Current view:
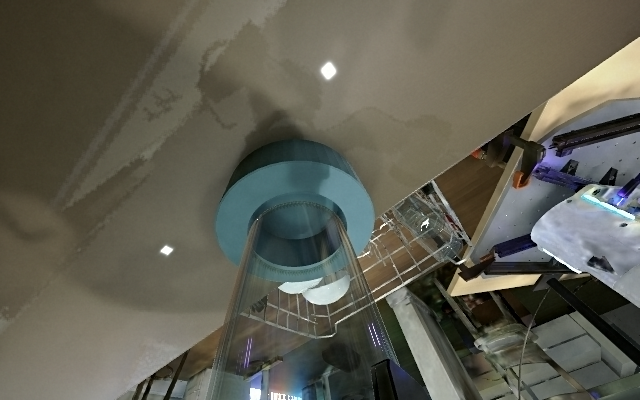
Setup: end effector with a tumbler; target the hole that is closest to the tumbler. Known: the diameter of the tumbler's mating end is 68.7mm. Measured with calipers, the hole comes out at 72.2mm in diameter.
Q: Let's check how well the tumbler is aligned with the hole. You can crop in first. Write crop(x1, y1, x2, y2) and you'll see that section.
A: crop(130, 100, 430, 400)
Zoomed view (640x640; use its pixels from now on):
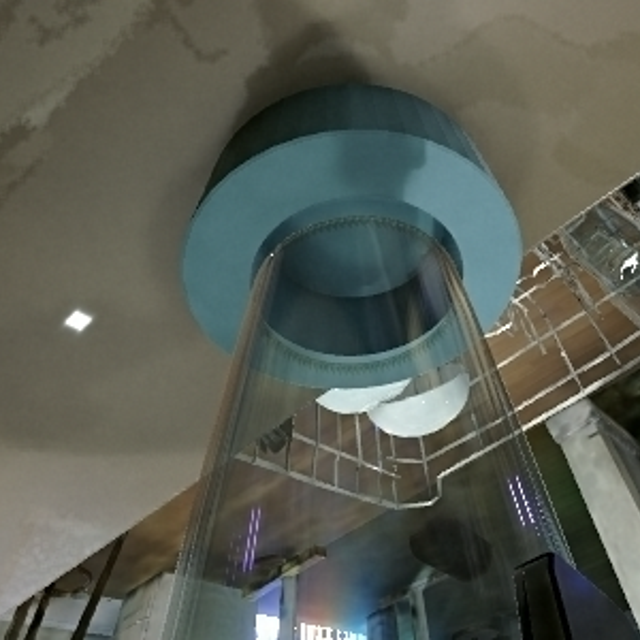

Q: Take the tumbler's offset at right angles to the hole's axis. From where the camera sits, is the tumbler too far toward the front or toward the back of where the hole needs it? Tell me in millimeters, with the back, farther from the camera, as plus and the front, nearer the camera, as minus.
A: -3 mm

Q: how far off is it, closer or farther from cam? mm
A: closer, 3 mm

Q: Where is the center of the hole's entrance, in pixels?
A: (360, 285)

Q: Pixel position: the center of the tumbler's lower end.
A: (358, 298)

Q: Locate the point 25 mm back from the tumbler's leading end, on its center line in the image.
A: (362, 361)

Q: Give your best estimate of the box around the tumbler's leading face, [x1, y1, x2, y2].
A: [253, 213, 457, 365]

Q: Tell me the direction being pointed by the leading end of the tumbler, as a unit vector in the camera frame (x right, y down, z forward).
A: [-0.13, -0.55, 0.83]

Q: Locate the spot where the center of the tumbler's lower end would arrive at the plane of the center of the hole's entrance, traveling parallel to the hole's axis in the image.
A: (357, 279)
